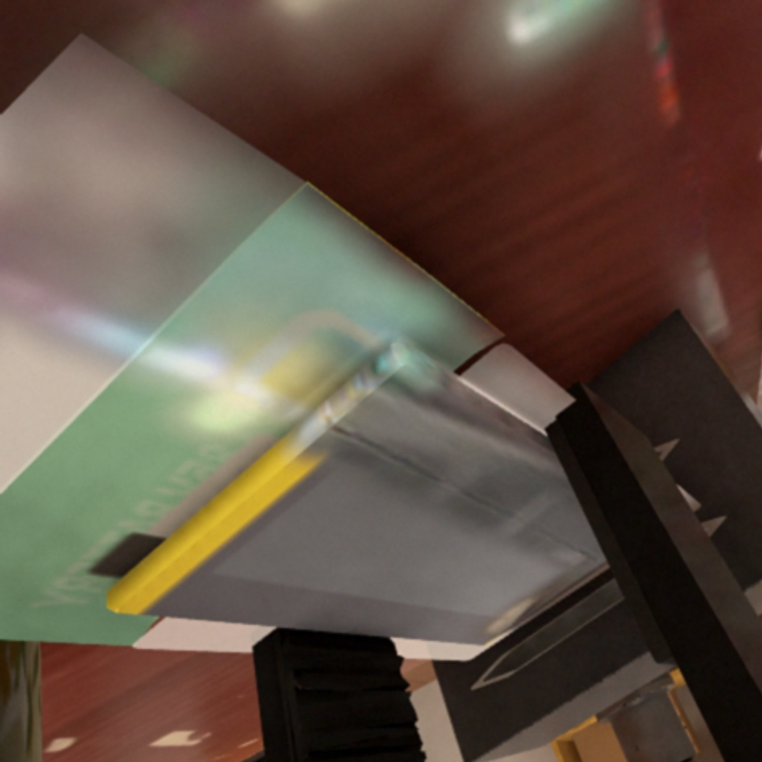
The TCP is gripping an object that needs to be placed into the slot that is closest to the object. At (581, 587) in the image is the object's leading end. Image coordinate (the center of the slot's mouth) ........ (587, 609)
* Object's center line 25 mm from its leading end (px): (526, 572)
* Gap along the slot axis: 0.54 cm
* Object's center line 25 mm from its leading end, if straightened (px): (525, 581)
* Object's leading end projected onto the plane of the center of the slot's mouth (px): (591, 588)

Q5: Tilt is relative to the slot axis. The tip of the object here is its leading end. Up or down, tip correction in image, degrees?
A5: Up 5°

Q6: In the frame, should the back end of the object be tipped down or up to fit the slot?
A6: down

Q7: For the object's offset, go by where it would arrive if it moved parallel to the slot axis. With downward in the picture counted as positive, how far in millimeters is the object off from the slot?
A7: -5.9 mm

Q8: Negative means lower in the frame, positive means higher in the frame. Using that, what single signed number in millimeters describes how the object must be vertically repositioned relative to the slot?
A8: -5.9 mm
